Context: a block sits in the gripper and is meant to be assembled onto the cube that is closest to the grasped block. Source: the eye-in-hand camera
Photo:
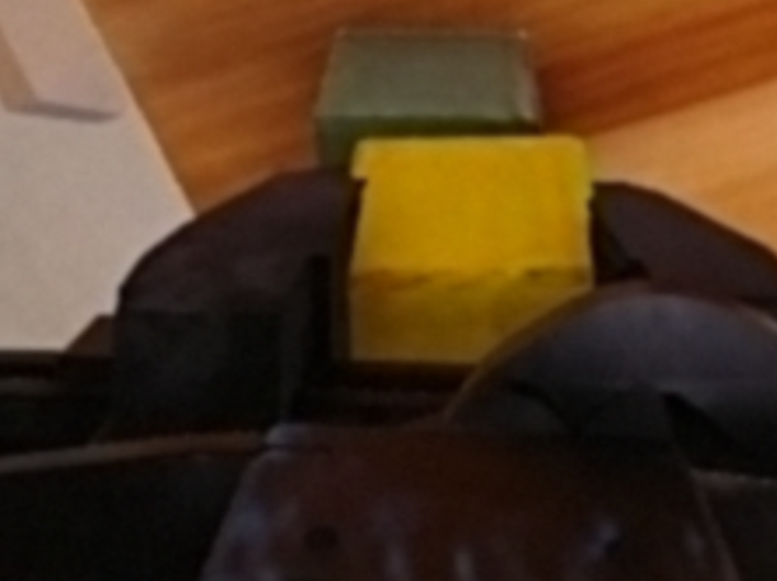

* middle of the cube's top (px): (427, 211)
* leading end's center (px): (472, 229)
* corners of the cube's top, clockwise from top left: (312, 114), (542, 114), (536, 302), (321, 300)
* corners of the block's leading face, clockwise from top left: (355, 135), (582, 130), (582, 318), (370, 321)
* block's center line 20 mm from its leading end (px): (472, 333)
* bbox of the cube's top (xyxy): [312, 114, 542, 302]
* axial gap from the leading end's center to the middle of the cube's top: 0.0047 m
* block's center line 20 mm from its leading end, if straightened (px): (475, 330)
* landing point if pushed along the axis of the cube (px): (471, 209)

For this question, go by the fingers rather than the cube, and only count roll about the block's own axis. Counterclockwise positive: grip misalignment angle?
+2°

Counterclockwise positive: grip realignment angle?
-2°

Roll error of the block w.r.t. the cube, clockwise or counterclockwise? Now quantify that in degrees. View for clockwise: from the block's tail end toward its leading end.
counterclockwise, 2 degrees

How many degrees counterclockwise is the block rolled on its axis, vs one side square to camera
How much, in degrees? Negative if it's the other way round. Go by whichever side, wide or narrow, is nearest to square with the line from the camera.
2

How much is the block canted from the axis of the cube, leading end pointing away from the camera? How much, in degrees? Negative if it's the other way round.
-1
